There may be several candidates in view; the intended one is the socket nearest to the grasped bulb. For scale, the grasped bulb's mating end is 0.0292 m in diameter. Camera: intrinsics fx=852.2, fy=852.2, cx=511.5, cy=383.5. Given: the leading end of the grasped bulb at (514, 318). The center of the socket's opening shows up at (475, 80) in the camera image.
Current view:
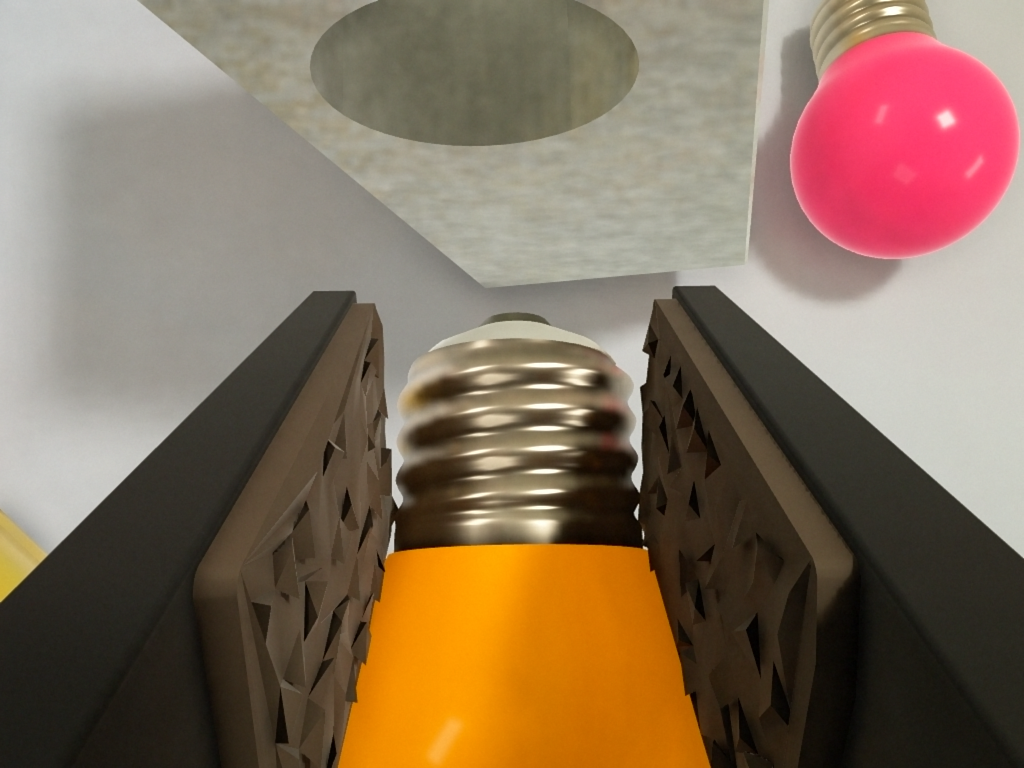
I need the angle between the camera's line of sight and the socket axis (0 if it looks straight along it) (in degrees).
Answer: 63

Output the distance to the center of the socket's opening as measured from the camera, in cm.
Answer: 9.5 cm

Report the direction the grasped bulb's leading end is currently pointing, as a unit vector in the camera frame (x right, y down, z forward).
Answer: [-0.01, -0.97, 0.26]

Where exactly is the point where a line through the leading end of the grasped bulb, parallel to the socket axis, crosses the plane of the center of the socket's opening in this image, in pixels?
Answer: (508, 105)

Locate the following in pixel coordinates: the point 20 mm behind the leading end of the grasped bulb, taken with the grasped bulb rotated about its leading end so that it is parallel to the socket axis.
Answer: (520, 505)

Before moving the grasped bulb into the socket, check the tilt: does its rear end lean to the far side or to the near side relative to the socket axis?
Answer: near side

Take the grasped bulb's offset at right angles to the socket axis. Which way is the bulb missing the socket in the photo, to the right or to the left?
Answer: It's missing it to the right.

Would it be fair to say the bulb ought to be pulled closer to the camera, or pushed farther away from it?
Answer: pulled
